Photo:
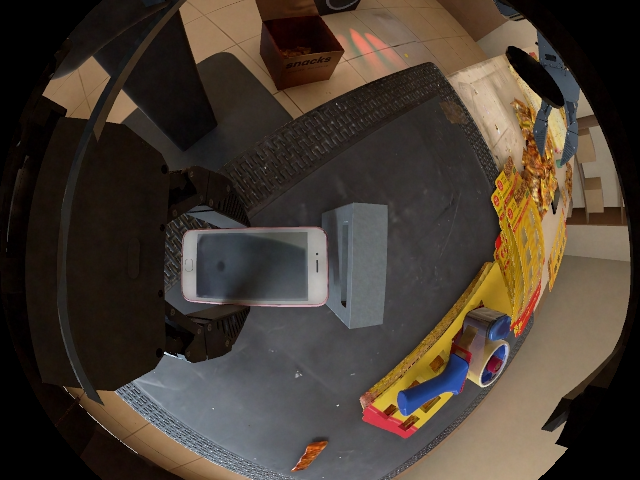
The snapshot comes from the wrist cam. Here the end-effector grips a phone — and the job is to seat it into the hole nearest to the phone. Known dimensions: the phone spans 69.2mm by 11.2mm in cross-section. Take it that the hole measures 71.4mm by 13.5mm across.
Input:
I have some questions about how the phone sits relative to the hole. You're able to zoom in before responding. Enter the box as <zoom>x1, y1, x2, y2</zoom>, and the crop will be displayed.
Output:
<zoom>100, 100, 410, 410</zoom>
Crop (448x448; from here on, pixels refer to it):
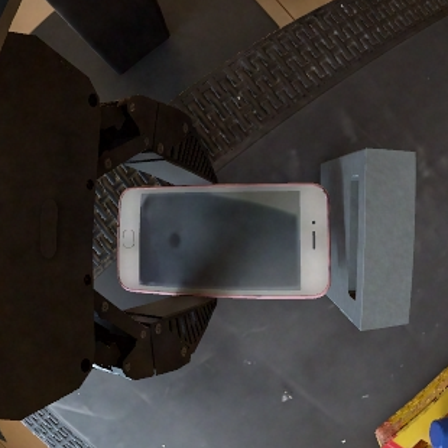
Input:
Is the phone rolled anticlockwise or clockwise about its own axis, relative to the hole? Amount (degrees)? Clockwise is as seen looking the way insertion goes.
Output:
Anticlockwise, 10.0°
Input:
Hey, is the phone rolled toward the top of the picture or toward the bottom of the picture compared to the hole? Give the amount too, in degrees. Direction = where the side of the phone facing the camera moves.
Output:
Up, 10.0°
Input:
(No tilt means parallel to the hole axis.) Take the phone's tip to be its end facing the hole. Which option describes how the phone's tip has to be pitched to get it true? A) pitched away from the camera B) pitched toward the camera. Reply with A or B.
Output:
A
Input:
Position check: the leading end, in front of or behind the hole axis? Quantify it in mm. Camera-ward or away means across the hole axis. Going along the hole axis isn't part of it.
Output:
Unclear from this view: probably between 10.0 mm behind and 21.0 mm behind. I'd look again from closer, or from another side.
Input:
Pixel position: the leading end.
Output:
(330, 240)
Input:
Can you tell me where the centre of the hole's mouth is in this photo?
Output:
(353, 238)
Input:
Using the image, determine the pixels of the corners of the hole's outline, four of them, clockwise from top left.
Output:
(350, 175), (359, 174), (355, 301), (347, 294)
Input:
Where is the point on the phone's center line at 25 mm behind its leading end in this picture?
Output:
(288, 240)
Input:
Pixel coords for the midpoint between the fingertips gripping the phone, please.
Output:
(201, 240)
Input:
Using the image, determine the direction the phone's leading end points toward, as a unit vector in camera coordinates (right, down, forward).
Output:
[1.00, -0.01, 0.05]
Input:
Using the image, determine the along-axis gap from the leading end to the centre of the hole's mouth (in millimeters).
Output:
9.5 mm
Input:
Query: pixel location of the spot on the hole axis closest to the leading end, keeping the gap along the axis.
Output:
(337, 238)
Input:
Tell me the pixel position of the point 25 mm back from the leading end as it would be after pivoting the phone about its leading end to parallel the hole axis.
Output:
(289, 241)
